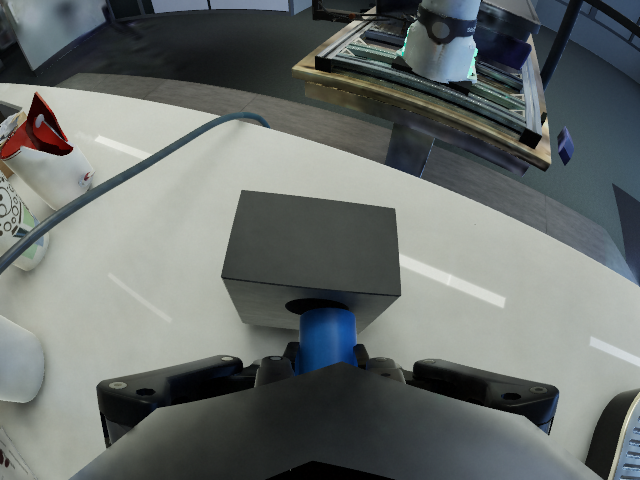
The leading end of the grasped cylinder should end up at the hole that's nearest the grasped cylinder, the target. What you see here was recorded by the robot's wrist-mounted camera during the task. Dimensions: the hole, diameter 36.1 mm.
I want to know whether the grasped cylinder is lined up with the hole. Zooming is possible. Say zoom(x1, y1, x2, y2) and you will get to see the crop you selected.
zoom(250, 250, 410, 410)
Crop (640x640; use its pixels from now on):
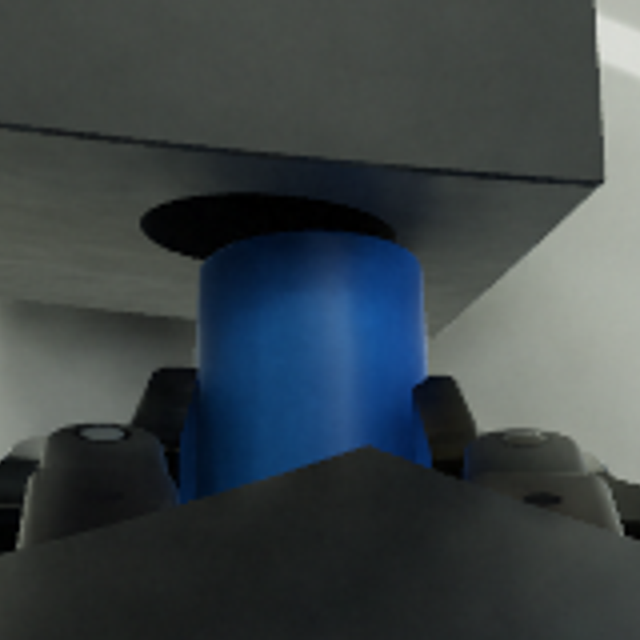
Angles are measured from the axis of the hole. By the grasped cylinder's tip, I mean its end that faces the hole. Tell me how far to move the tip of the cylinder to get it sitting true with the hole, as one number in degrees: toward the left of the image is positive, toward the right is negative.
-3°
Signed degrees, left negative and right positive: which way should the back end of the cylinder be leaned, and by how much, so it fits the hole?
-3°
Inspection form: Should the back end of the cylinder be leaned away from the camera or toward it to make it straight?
The back end should be leaned 6° away from the camera.
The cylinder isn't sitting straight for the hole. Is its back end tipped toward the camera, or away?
Toward
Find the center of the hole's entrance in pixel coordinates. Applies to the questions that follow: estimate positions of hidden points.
[267, 235]
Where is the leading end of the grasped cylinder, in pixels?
[310, 271]
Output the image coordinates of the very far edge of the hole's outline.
[267, 270]
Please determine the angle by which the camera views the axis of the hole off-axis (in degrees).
73
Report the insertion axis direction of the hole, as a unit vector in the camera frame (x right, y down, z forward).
[0.06, -0.86, 0.50]
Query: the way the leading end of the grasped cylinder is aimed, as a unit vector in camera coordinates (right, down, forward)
[0.00, -0.81, 0.59]
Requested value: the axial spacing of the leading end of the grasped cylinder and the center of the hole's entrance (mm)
5
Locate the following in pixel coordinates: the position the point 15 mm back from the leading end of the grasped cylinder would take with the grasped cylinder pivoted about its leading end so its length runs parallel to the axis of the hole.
[304, 375]
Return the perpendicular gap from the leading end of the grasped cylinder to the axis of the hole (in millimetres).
6
